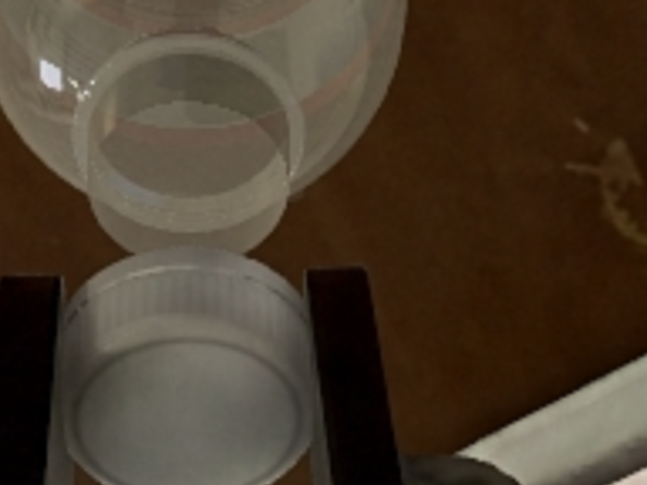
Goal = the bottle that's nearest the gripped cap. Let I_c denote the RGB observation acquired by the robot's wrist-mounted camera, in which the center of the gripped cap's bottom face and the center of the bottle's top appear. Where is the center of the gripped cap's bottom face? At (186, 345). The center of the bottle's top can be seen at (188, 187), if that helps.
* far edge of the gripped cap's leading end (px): (185, 437)
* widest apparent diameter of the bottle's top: 203 px
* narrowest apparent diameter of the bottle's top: 166 px
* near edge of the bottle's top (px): (189, 100)
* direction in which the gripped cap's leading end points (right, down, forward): [-0.02, -0.60, 0.80]
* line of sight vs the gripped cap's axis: 43 degrees
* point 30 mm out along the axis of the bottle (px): (186, 347)
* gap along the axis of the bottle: 24.9 mm
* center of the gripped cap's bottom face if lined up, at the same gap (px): (186, 317)
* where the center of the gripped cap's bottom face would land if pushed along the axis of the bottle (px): (188, 214)
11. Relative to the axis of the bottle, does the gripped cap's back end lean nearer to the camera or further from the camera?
further
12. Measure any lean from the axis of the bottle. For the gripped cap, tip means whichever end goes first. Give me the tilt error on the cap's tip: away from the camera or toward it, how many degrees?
Toward the camera, 3°
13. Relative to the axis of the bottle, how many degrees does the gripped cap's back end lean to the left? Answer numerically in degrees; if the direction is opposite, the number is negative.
-1
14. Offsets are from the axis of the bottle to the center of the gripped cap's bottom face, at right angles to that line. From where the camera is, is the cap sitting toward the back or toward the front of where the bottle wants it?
back
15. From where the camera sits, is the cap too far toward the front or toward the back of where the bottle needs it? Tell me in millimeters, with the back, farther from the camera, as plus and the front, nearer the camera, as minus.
+4.0 mm
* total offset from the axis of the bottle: 4.0 mm
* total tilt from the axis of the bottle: 3 degrees
